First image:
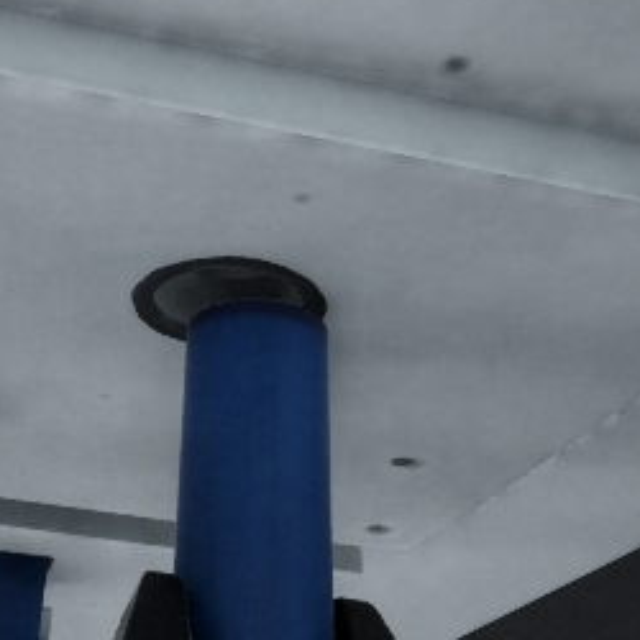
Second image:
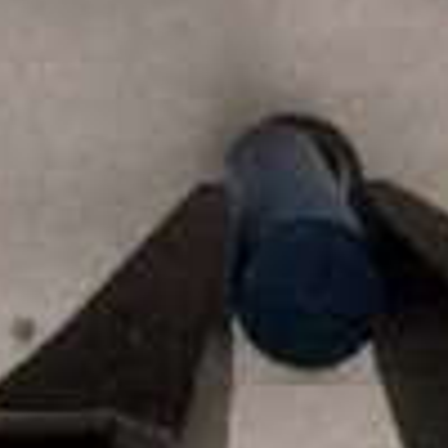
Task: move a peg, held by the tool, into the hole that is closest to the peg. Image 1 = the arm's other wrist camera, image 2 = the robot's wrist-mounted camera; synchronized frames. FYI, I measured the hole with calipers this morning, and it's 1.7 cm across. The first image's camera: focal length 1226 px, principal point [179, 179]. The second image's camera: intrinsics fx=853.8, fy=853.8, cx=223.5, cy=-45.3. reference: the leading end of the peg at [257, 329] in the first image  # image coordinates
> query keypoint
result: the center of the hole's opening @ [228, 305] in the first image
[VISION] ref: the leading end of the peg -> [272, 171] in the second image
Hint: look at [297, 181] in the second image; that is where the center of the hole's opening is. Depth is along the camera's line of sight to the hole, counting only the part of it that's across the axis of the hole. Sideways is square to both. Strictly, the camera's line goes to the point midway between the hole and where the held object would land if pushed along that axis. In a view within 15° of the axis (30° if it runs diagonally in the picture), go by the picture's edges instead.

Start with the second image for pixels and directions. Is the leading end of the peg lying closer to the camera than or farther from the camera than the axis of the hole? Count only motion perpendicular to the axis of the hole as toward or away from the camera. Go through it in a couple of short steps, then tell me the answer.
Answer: The second image: leading end at [272, 171], hole at [297, 181]
The first image: leading end at [257, 329], hole at [228, 305]
Let g be the gap along the axis, d the offset away from the second image's camera, and s the offset to the right in the second image
s ≈ -3.1 mm
In the second image it looks -3.1 mm out along the axis: 0.27 g + 0.96 d + 0.04 s = -3.1
In the first image it looks 2.5 mm out along the axis: 0.89 g - 0.46 d + 0.04 s = 2.5
Solving: g = 1.2 mm, d = -3.4 mm
Answer: closer

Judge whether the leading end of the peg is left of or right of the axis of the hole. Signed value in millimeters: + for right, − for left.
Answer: -3.1
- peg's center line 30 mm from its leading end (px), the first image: [252, 597]
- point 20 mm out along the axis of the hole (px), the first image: [221, 477]
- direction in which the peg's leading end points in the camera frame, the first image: [0.05, -0.83, 0.56]
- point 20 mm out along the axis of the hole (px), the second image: [312, 219]
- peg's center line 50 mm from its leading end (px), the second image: [310, 294]
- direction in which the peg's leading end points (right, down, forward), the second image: [-0.02, 0.00, 1.00]
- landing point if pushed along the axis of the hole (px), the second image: [272, 169]
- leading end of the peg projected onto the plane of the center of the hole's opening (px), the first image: [257, 319]

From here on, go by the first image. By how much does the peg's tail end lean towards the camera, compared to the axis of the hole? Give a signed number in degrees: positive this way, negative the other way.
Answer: 0
